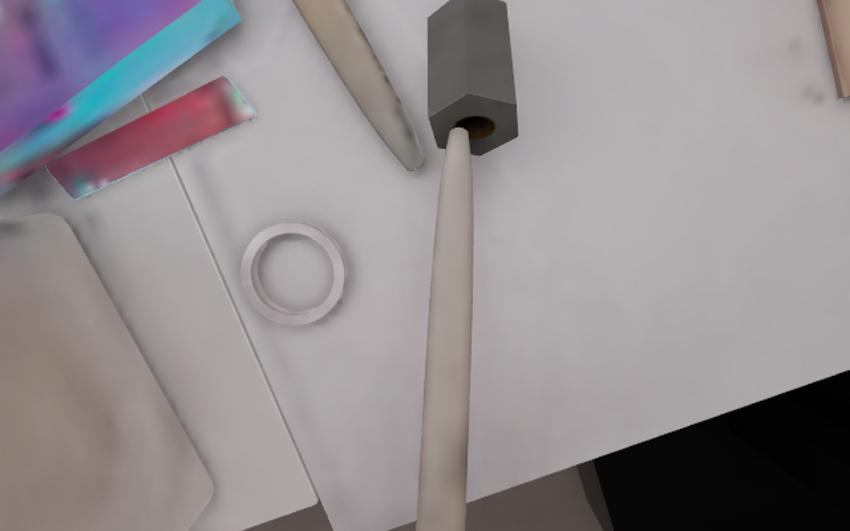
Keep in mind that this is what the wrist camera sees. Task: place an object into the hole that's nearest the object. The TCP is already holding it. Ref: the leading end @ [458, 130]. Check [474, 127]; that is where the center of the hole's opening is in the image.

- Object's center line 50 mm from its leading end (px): [453, 247]
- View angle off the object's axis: 55°
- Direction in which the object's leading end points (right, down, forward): [0.06, -0.95, 0.32]
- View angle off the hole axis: 51°
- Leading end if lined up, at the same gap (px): [474, 130]
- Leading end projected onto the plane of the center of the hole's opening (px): [458, 127]
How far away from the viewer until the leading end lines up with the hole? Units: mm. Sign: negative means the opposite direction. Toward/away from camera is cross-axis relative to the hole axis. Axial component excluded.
0.7
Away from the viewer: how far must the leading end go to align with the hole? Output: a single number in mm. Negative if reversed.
0.7
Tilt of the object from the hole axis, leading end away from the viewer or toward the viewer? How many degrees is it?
Toward, 4°
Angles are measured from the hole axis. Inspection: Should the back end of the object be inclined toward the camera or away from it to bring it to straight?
The back end should be inclined 4° toward the camera.
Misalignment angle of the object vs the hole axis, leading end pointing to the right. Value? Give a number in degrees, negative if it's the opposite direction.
4
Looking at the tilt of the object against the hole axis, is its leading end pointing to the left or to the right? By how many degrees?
Right, 4°
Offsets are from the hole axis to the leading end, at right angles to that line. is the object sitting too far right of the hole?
no
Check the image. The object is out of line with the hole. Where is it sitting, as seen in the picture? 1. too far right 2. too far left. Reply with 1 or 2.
2
